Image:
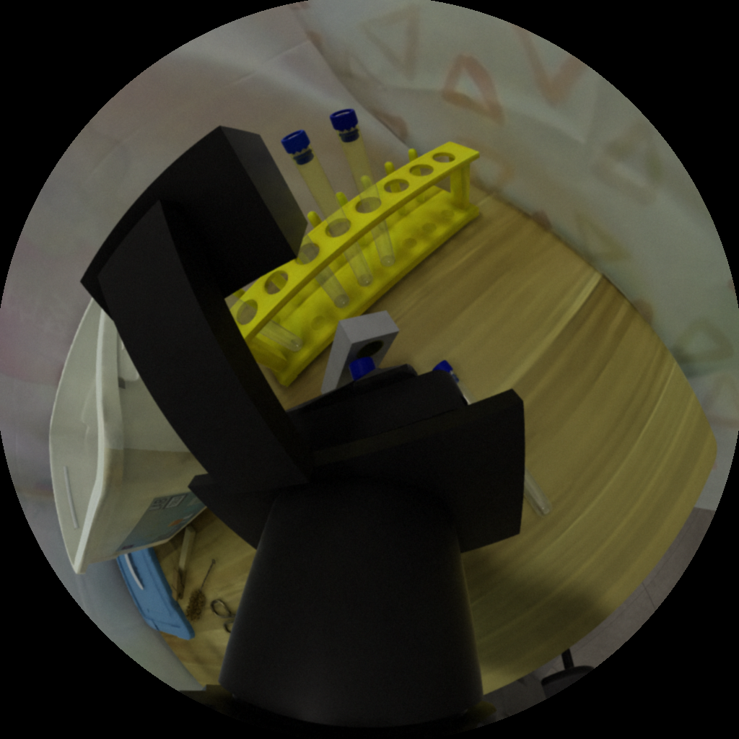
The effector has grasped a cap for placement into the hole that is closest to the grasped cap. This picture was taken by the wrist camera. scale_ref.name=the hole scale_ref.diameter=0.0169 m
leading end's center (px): (360, 361)
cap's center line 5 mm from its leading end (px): (363, 369)
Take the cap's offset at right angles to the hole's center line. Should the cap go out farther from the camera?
No
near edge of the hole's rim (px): (367, 344)
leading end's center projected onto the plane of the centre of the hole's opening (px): (358, 358)
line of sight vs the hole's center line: 66°
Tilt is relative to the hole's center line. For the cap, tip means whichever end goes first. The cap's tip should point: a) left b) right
a
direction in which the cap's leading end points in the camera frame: [-0.32, -0.92, 0.24]
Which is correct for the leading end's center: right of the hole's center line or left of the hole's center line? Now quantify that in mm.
9.0 mm left
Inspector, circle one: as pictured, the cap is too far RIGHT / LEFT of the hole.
Left
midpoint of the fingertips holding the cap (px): (369, 383)
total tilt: 12°
